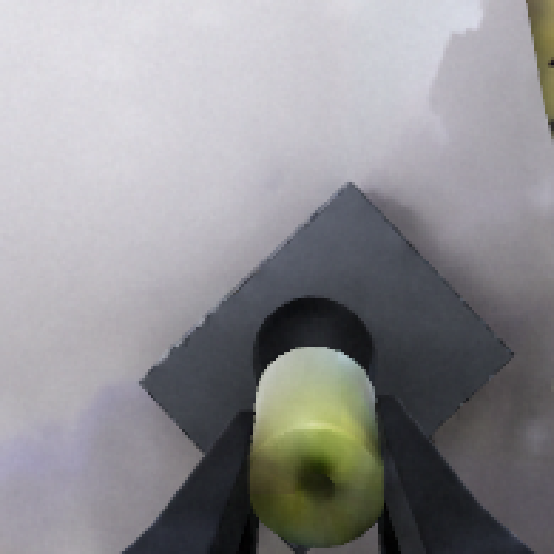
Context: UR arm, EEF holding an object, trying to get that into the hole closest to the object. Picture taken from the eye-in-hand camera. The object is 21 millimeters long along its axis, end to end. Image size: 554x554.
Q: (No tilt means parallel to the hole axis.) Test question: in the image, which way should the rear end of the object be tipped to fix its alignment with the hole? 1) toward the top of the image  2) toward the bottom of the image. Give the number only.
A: 1

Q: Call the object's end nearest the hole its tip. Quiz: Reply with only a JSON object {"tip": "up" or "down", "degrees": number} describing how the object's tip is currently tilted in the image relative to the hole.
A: {"tip": "up", "degrees": 14}
